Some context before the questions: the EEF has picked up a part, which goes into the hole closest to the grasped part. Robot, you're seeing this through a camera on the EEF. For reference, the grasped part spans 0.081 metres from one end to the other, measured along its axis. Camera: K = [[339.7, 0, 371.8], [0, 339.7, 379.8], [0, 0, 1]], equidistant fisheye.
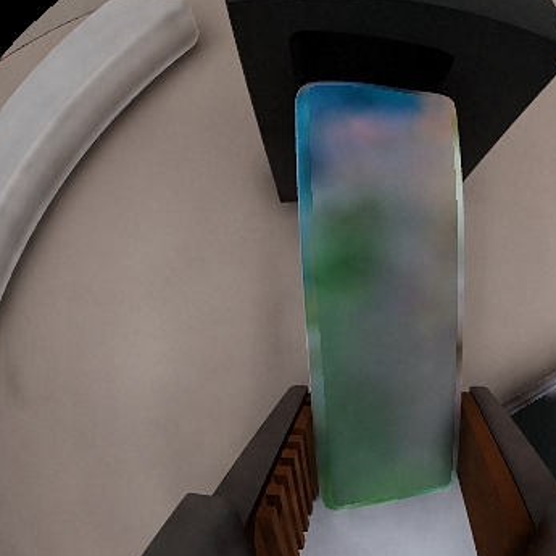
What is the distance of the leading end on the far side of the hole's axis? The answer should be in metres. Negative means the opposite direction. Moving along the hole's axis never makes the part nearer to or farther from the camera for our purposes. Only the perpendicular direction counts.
0.0050

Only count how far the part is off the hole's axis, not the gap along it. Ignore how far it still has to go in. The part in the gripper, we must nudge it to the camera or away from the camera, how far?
To the camera, 5.0 mm.

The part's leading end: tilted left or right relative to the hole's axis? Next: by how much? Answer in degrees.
left, 1.1°

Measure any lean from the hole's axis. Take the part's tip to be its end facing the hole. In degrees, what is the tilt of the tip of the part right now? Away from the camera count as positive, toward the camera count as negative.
-9.2°

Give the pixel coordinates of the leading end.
[373, 108]

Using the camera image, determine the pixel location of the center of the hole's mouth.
[369, 75]

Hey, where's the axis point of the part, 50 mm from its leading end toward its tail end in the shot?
[383, 340]

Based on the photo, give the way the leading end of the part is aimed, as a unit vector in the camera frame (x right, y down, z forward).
[-0.04, -0.97, -0.23]

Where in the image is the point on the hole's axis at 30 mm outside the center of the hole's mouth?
[372, 191]

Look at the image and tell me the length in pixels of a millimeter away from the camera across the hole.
3.1

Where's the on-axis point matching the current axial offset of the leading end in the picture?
[369, 93]

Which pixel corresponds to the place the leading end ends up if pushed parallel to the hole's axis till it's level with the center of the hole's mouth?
[372, 90]
